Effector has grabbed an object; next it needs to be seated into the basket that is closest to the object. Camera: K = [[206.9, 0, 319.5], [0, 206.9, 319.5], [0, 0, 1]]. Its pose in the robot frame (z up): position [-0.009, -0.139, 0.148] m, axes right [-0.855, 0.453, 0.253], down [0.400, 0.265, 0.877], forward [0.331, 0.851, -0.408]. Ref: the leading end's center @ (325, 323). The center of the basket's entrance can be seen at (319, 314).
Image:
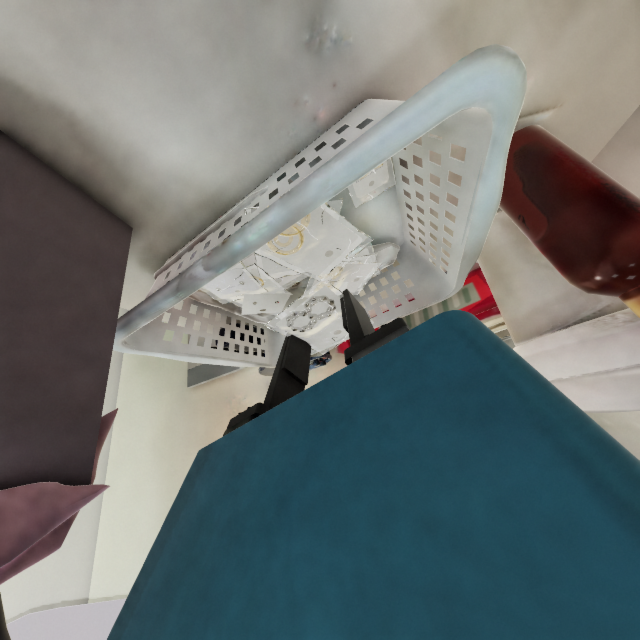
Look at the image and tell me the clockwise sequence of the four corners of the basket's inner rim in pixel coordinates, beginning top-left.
(112, 346), (508, 75), (452, 294), (278, 366)

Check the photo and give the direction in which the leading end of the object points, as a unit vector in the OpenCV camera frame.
[-0.20, -0.73, 0.65]

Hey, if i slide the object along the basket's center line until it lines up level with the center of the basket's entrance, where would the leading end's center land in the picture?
(320, 309)

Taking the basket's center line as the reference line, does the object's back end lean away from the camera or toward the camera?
Toward

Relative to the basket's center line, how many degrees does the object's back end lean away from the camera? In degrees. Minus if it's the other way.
-17

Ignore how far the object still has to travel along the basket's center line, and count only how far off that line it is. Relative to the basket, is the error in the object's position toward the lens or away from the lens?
Toward the lens

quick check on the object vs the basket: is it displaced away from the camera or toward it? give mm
toward the camera, 9.5 mm

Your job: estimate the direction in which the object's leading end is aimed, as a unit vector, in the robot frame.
[0.09, 0.27, -0.96]

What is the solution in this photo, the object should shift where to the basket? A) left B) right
A

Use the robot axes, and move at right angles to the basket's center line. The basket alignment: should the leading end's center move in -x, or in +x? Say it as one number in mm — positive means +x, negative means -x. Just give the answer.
5.6
